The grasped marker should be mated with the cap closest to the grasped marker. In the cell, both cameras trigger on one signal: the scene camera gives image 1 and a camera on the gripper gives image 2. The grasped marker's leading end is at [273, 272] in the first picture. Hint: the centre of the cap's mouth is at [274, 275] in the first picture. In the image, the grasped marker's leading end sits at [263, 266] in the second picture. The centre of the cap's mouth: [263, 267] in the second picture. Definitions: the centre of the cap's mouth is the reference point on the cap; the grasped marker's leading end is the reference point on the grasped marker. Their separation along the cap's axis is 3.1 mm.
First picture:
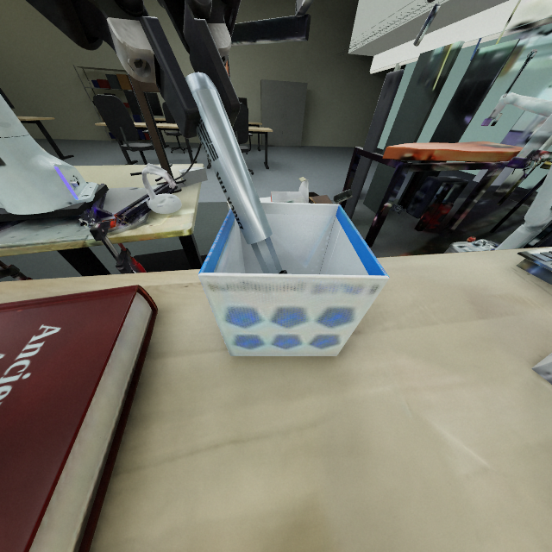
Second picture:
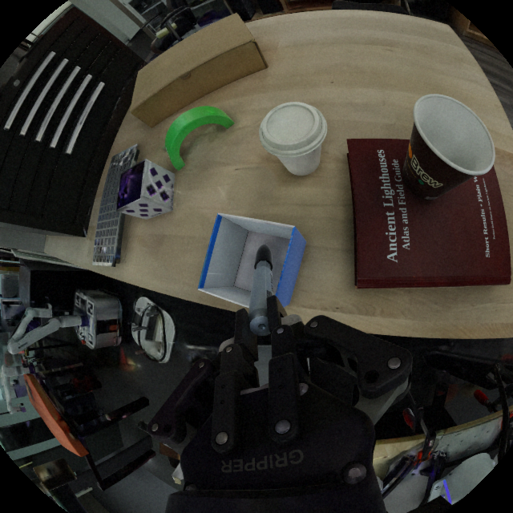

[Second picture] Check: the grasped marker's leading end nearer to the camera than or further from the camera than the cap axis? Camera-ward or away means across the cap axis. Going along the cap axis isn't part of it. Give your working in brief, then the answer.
The second picture: leading end at [263, 266], cap at [263, 267]
The first picture: leading end at [273, 272], cap at [274, 275]
Let g be the gap along the axis, d the offset away from the second picture's camera, and s the offset to the right in the second picture
s ≈ -0.2 mm
In the second picture it looks -0.6 mm out along the axis: 0.53 g + 0.85 d = -0.6
In the first picture it looks 2.5 mm out along the axis: 0.98 g + 0.19 d + 0.01 s = 2.5
Solving: g = 3.1 mm, d = -2.6 mm
Answer: Nearer
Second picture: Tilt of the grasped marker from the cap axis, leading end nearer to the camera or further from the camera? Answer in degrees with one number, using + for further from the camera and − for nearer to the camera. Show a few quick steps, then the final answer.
Leading end at [263, 266]
50 mm back along its center line: [263, 285]
If it were straight, that would be at [261, 293]
The difference has a component of 7.7 px nearer to the camera
At about 0.8 px/mm, that's 7.7 / 0.8 = 9.6 mm
Its tail end leans asin(9.6 / 50) = 11° that way, so its leading end points further from the camera
Answer: 11
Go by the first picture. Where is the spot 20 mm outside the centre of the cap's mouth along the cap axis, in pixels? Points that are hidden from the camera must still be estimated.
[265, 252]
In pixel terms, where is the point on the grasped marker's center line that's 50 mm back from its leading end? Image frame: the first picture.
[247, 211]
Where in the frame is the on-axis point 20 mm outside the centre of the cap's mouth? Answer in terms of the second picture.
[262, 276]
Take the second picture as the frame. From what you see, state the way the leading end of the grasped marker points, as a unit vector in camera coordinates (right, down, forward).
[0.03, -0.31, 0.95]
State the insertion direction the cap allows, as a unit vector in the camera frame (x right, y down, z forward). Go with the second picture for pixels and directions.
[0.06, -0.49, 0.87]
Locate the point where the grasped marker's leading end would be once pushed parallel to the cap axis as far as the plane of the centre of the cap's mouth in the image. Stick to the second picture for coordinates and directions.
[263, 265]
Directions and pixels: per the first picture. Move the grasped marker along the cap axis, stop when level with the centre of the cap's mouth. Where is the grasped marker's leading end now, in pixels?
[274, 275]
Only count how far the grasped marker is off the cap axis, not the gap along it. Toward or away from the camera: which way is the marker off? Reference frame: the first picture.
Toward the camera
